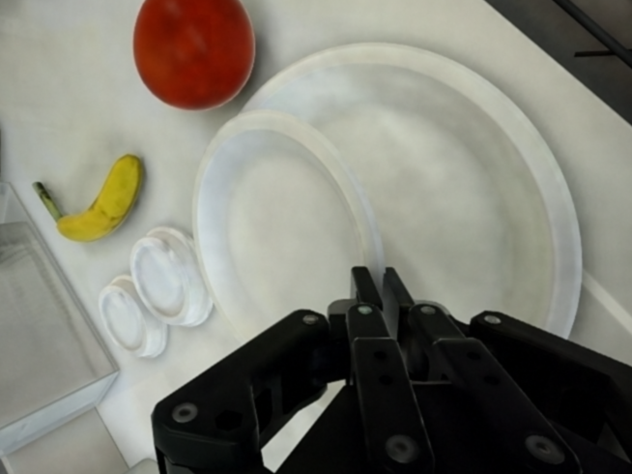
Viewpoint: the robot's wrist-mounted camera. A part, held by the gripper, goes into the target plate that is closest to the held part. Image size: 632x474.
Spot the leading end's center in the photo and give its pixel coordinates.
(280, 249)

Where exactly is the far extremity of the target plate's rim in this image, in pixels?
(229, 301)

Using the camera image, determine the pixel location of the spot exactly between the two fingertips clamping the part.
(370, 286)

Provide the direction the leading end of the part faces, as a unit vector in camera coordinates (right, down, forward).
[0.68, -0.23, 0.70]

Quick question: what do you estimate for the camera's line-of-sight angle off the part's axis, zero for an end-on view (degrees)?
49

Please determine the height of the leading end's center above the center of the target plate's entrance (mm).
19

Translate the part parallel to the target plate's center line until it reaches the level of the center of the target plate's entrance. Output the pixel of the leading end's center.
(299, 243)

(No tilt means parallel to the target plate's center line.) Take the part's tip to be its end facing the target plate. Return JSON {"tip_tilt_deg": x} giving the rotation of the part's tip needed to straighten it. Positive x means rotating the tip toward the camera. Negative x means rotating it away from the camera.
{"tip_tilt_deg": -9}

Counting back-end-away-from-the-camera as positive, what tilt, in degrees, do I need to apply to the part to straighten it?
-9 degrees

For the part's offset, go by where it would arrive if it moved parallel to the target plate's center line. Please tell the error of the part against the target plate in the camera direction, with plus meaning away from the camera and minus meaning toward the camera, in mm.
+22 mm
